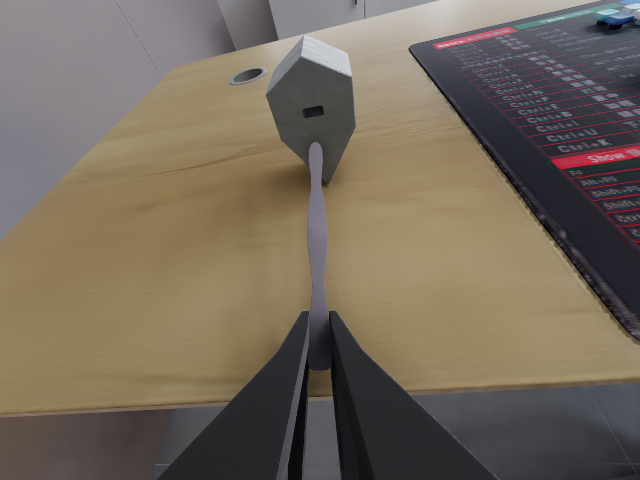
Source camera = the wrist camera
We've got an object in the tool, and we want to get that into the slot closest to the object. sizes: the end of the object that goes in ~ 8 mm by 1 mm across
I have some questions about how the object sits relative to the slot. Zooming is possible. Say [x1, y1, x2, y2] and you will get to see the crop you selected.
[240, 50, 370, 180]
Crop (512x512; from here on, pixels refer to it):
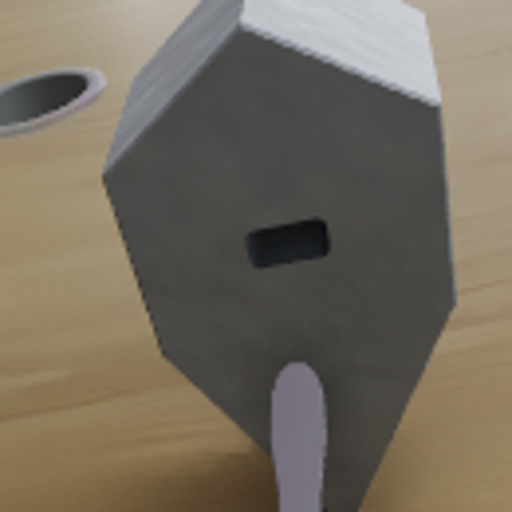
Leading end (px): (296, 364)
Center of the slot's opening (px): (287, 244)
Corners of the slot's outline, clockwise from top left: (242, 233), (325, 216), (331, 255), (252, 270)
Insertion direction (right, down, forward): [0.01, -0.79, 0.61]
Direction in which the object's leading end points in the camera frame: [-0.02, -0.90, 0.44]
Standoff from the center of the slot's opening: 18.9 mm
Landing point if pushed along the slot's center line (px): (298, 300)

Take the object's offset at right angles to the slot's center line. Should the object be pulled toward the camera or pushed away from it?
pulled

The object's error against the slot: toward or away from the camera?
Away

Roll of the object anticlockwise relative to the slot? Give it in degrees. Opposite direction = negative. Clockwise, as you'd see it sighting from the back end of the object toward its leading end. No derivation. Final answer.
-9.0

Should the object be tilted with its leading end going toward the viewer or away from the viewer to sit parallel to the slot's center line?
Away

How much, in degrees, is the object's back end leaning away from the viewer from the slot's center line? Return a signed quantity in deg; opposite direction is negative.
11.3
